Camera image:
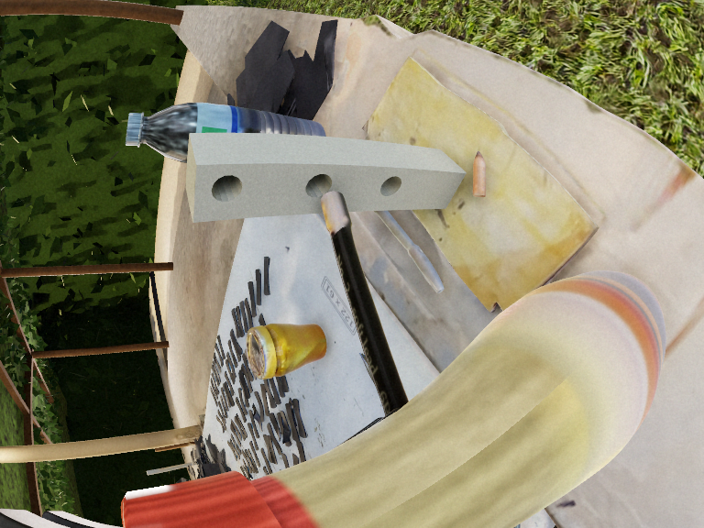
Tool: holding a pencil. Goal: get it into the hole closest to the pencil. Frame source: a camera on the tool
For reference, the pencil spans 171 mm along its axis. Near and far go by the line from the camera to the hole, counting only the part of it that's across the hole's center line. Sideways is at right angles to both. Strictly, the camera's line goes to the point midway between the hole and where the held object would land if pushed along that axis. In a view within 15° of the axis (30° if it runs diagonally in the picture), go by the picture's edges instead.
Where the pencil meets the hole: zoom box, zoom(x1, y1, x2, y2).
zoom(280, 160, 400, 280)
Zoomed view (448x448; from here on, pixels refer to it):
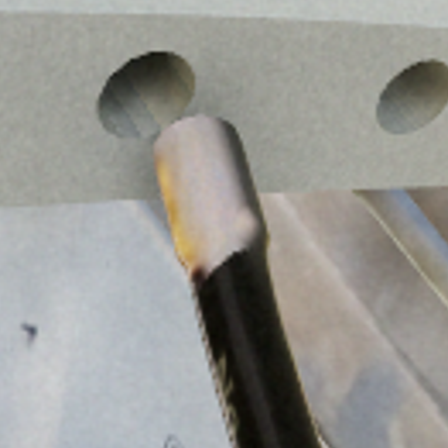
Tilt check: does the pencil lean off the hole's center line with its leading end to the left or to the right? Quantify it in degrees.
12° right
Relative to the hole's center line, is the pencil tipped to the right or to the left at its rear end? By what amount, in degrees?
12° left
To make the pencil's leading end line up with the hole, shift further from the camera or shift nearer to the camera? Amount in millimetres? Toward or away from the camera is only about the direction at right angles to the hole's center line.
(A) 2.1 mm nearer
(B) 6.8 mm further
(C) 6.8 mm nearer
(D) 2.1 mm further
C
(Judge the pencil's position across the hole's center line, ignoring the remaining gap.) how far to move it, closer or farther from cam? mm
closer, 6.8 mm
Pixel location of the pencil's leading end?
(195, 143)
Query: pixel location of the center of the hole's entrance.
(146, 96)
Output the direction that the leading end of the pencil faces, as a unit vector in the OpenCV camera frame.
[-0.25, -0.80, 0.55]
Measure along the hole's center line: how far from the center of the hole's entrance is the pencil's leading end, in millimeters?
5.6 mm
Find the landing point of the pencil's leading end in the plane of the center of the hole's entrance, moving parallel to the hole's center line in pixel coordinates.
(177, 119)
